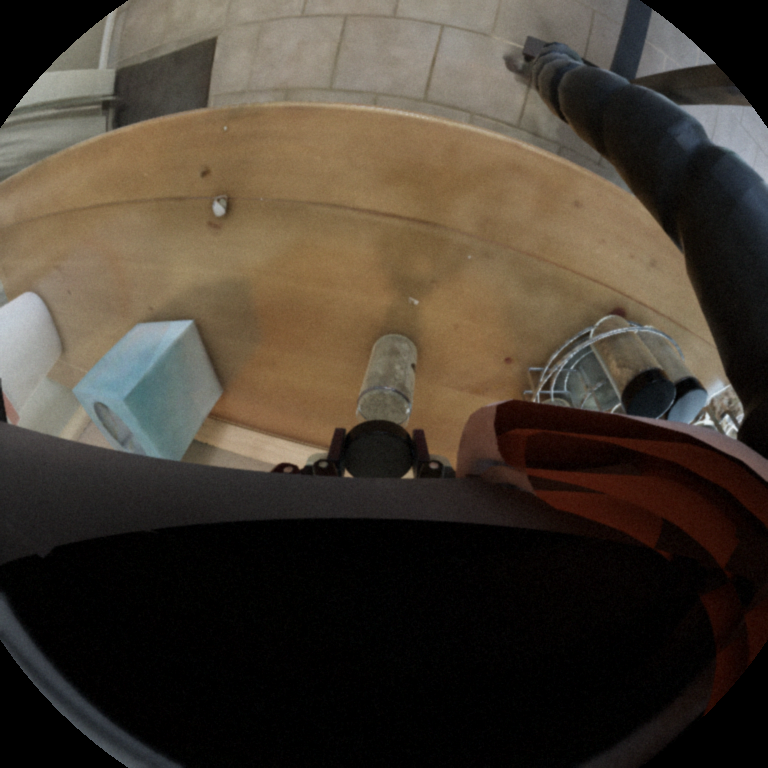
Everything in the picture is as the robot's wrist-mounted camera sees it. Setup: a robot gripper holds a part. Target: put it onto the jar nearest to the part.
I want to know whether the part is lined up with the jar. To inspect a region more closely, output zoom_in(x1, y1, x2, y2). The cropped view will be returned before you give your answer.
zoom_in(330, 320, 490, 480)
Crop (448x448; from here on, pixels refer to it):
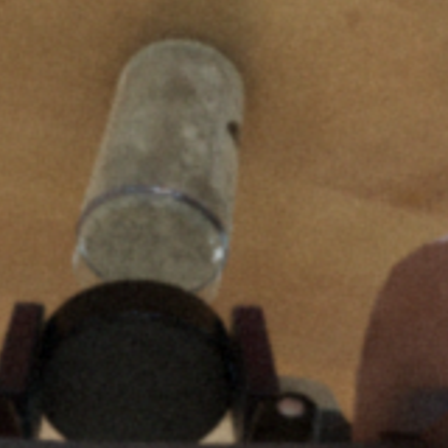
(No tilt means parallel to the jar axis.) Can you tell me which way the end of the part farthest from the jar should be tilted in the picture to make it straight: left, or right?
Left
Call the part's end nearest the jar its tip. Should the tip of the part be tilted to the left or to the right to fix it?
The tip should be tilted to the right.
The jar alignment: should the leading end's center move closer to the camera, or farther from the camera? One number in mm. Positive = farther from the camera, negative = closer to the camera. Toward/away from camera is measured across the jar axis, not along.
13.1
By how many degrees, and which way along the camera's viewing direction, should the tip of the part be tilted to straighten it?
13° toward the camera
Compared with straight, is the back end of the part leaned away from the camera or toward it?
Toward the camera
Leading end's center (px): [134, 356]
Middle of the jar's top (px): [145, 275]
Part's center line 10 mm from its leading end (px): [134, 385]
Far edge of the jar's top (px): [136, 322]
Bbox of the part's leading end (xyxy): [37, 278, 230, 424]
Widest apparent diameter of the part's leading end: 193 px
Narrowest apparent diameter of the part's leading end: 146 px
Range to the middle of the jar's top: 24.0 cm
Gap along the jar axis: 37.6 mm
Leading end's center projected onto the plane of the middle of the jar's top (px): [156, 242]
